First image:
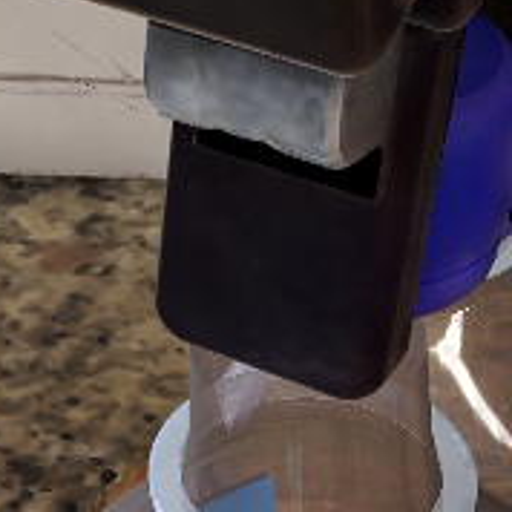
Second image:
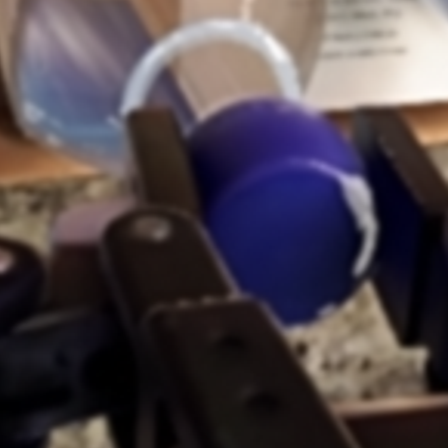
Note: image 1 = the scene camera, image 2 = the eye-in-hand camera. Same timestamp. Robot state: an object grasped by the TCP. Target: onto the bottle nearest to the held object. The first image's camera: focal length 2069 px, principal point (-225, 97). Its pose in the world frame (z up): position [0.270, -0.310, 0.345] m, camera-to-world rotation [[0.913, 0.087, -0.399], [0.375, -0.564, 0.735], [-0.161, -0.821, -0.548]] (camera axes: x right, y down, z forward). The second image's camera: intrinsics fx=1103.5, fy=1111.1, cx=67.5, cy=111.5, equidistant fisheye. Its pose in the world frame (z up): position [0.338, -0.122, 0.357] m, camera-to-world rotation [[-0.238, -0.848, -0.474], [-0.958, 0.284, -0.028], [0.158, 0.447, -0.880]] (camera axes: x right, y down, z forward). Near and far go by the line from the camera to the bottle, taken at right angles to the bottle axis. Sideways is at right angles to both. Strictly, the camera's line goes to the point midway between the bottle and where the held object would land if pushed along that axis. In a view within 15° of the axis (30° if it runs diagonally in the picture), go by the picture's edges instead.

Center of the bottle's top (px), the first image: (305, 338)
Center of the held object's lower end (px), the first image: (333, 235)
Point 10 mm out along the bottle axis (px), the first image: (303, 260)
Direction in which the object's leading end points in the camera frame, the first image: [0.02, 0.86, 0.52]
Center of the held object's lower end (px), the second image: (258, 182)
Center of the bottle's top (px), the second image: (241, 156)
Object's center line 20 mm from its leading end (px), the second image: (286, 245)
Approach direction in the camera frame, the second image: [-0.16, -0.45, 0.88]
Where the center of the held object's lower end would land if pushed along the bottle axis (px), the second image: (235, 143)
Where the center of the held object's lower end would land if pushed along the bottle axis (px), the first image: (335, 337)
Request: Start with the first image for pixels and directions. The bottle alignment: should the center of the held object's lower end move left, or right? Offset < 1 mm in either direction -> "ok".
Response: Left
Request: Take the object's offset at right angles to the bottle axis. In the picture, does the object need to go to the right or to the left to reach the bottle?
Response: It needs to go to the left.
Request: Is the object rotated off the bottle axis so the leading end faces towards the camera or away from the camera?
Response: Towards
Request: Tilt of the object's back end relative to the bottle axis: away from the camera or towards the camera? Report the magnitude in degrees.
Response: Away, 4.3 degrees
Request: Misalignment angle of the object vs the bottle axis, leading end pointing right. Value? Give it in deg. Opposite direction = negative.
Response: -7.2
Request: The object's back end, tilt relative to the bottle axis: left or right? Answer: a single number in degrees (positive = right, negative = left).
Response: +7.2
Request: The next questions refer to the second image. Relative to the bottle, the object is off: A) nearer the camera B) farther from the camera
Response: A
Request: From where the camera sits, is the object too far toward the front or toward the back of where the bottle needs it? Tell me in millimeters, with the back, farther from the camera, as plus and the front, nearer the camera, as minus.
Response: -2.9 mm
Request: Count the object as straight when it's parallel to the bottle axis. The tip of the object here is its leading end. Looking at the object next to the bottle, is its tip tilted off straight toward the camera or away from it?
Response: Its tip is tilted off away from the camera.
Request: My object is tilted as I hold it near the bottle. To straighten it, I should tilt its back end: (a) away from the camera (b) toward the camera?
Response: a
